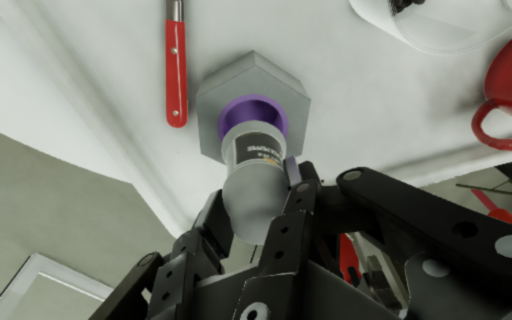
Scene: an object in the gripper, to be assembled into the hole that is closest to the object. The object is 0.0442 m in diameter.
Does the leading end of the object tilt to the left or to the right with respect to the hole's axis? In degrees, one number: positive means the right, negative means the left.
0

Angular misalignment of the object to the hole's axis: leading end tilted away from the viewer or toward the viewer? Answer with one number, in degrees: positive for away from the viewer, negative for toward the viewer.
0

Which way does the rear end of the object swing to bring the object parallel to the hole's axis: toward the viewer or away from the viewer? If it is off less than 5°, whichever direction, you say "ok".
ok

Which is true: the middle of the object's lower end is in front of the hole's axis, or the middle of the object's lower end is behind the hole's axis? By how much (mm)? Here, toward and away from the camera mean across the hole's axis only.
behind, 3 mm

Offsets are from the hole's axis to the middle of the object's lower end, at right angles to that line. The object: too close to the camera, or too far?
Too far
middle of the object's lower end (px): [253, 149]
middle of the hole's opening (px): [253, 128]
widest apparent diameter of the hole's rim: 61 px
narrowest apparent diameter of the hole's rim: 54 px
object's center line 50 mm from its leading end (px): [258, 198]
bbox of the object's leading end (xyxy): [221, 119, 285, 174]
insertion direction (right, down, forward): [-0.05, -0.57, 0.82]
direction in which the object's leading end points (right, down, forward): [-0.05, -0.56, 0.82]
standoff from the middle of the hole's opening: 24 mm
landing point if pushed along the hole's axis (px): [252, 132]
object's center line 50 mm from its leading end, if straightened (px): [257, 199]
